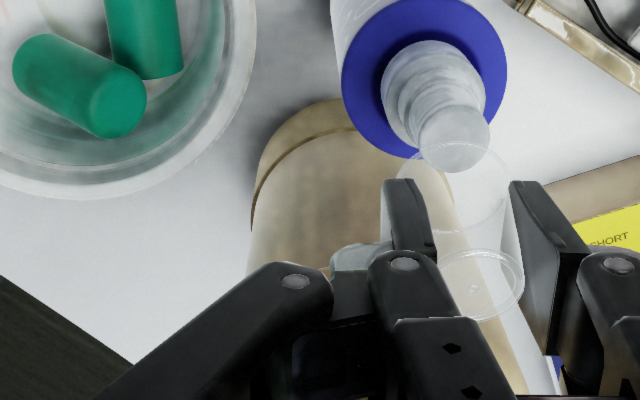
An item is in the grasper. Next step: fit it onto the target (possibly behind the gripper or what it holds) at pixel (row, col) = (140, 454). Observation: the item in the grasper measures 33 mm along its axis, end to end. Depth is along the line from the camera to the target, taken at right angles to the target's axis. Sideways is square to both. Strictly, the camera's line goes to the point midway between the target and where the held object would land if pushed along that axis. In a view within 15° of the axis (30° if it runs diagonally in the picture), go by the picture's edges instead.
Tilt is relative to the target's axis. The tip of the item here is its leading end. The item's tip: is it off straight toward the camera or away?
Toward, by 13°.

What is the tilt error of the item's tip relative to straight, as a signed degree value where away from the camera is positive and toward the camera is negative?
-13°

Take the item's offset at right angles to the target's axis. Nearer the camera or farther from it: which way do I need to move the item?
Nearer the camera.

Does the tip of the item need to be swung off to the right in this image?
No.

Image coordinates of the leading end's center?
(451, 188)

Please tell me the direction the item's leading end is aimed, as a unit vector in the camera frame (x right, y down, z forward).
[0.00, -0.63, 0.78]

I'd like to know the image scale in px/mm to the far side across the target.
3.8

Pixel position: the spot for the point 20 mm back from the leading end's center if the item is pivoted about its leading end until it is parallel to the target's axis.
(467, 225)

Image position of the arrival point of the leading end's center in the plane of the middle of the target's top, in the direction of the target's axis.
(445, 175)

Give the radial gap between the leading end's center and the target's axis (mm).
9.4
